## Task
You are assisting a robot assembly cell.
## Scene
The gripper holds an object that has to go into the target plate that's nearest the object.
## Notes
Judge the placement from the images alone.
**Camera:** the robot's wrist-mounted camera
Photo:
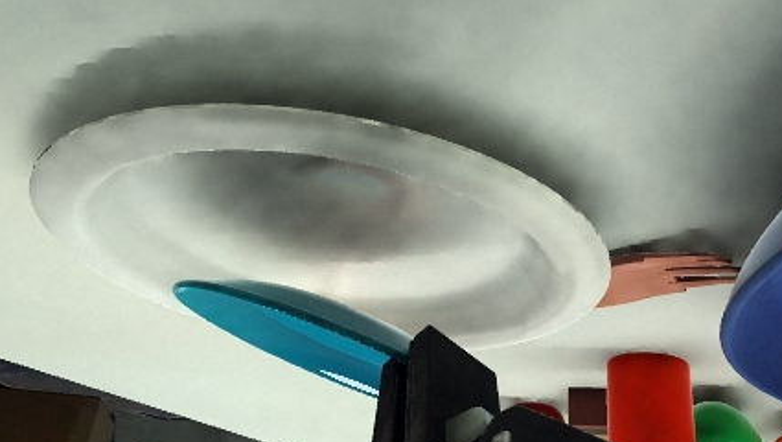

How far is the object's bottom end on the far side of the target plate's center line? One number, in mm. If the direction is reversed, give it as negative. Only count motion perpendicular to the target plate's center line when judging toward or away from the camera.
-16.7
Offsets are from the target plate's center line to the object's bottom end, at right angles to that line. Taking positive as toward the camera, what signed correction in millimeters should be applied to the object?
-16.7 mm
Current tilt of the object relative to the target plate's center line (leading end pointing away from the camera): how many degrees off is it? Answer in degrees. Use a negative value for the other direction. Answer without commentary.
-7
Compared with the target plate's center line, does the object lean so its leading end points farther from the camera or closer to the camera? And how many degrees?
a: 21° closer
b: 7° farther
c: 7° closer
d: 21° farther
c
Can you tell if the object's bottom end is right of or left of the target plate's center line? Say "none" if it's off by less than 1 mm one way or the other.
right
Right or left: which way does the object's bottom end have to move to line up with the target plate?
left
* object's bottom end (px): (346, 328)
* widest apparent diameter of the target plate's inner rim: 484 px
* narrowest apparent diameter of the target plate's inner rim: 177 px
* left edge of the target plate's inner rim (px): (85, 237)
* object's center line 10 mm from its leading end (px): (333, 361)
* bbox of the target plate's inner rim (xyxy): [78, 152, 554, 344]
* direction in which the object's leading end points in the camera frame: [0.37, -0.87, 0.34]
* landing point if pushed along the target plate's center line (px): (356, 259)
